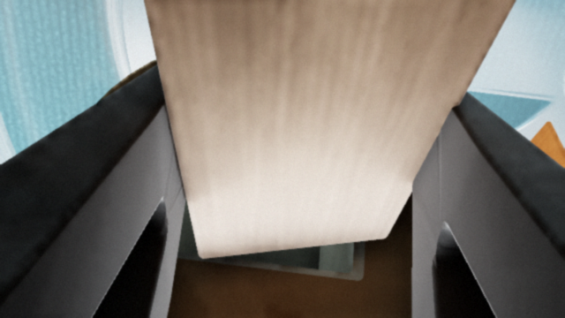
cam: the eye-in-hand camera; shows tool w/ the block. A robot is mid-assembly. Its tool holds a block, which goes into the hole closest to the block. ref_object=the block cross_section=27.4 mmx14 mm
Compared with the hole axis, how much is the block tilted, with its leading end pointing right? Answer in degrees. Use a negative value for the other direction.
6.0
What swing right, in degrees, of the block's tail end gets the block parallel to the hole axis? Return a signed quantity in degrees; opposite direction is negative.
6.0
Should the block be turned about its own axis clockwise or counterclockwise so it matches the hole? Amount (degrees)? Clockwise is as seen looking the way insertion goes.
12.4° clockwise
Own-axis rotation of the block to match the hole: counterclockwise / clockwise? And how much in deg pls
12.4° clockwise
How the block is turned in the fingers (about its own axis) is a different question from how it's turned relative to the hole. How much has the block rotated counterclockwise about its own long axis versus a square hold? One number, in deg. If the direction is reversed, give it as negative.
12.1
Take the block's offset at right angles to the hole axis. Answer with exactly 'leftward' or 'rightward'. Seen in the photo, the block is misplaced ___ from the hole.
rightward
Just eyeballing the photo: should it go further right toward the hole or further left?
It should go further left.
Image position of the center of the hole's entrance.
[260, 210]
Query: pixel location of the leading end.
[288, 204]
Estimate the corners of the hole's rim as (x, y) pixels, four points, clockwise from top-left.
[172, 149], [357, 175], [352, 273], [155, 248]
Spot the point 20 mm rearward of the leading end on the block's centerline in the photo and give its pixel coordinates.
[297, 142]
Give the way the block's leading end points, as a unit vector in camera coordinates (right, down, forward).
[-0.04, 0.44, 0.90]
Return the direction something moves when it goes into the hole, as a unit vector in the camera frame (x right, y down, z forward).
[-0.14, 0.41, 0.90]
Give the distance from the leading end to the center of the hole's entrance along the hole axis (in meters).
0.0046
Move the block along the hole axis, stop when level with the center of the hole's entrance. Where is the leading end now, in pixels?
[283, 215]
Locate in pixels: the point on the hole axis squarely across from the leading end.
[264, 200]
